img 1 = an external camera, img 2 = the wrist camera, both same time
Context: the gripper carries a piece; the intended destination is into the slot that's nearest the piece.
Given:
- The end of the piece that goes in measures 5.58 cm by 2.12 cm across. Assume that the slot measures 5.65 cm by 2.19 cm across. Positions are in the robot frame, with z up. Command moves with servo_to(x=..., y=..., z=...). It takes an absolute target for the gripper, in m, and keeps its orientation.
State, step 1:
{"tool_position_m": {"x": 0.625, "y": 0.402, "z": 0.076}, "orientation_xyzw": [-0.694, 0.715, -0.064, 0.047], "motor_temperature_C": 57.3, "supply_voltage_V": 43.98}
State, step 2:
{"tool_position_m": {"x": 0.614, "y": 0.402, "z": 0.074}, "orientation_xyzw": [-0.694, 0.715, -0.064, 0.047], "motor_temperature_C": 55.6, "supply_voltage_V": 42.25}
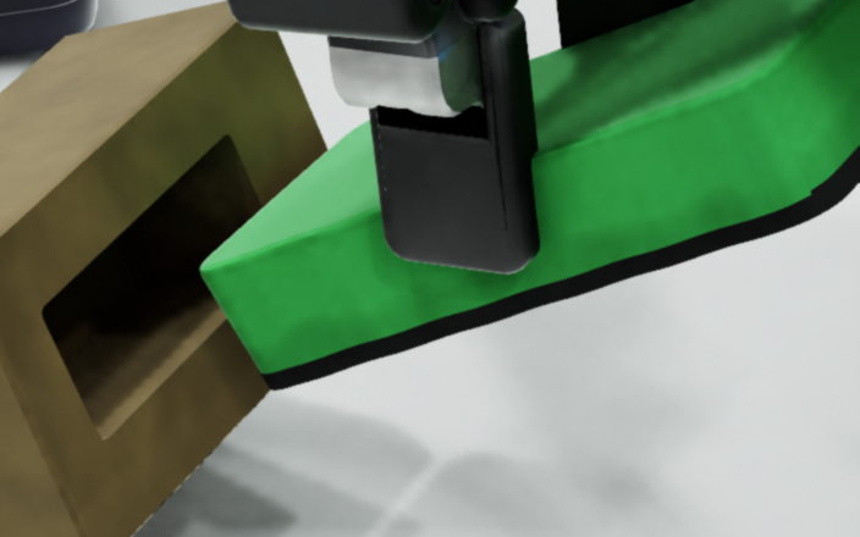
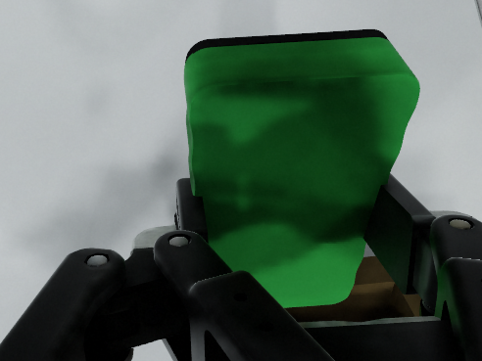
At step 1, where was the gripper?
{"x": 0.625, "y": 0.402, "z": 0.076}
